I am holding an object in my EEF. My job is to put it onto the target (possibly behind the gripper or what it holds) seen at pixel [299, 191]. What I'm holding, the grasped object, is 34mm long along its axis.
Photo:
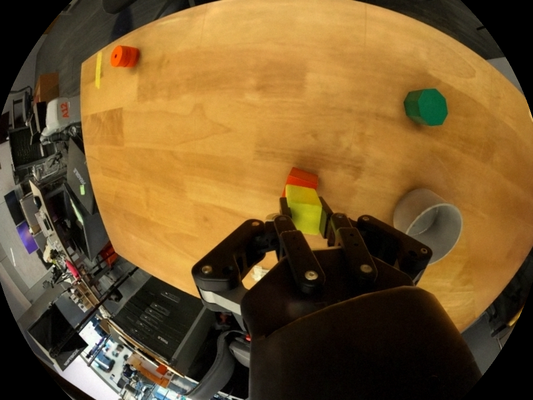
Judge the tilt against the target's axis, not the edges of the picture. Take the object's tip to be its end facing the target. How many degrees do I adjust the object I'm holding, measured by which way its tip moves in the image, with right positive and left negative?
14°
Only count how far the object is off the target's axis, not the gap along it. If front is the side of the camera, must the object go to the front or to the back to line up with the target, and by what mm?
To the back, 1.8 mm.
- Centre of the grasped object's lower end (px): (299, 199)
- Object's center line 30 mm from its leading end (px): (304, 216)
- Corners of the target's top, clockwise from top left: (288, 174), (318, 184), (309, 207), (281, 197)
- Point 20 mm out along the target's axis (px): (296, 199)
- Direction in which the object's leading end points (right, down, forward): [0.02, -0.47, 0.88]
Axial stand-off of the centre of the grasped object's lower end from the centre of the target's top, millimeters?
Hard to tell at this size: about 5 to 26 mm. A closer look would settle it.
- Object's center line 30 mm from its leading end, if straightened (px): (295, 215)
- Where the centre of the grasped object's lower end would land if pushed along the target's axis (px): (302, 190)
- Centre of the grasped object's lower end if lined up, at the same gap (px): (296, 200)
